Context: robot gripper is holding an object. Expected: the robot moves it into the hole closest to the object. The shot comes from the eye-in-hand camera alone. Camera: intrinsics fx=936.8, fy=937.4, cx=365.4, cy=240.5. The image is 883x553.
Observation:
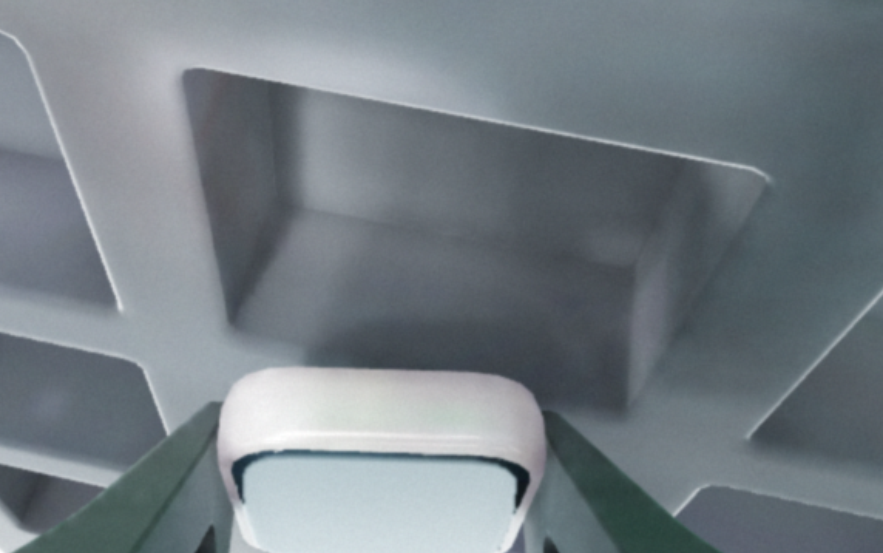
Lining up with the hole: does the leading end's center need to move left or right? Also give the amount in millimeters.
3.3 mm right
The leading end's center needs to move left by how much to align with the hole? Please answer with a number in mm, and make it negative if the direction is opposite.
-3.3
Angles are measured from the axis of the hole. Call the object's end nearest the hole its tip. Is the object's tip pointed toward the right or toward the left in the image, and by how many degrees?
Toward the left, 10°
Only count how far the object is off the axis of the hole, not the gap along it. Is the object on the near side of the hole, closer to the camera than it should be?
No
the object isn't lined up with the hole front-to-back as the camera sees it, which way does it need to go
forward, toward the camera
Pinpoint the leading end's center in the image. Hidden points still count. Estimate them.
(380, 429)
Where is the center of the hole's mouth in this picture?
(440, 277)
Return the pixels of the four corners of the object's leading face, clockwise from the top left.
(234, 352), (533, 361), (491, 487), (265, 480)
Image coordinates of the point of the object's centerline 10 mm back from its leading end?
(378, 506)
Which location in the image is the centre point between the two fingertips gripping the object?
(380, 446)
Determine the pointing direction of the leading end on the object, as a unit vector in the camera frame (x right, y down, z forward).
[0.03, -0.83, 0.56]
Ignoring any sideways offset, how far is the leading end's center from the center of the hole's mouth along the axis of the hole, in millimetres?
14.9 mm
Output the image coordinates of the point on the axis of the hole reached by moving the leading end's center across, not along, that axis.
(418, 384)
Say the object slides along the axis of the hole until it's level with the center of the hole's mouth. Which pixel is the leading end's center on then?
(402, 329)
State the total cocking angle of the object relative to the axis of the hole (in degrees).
10
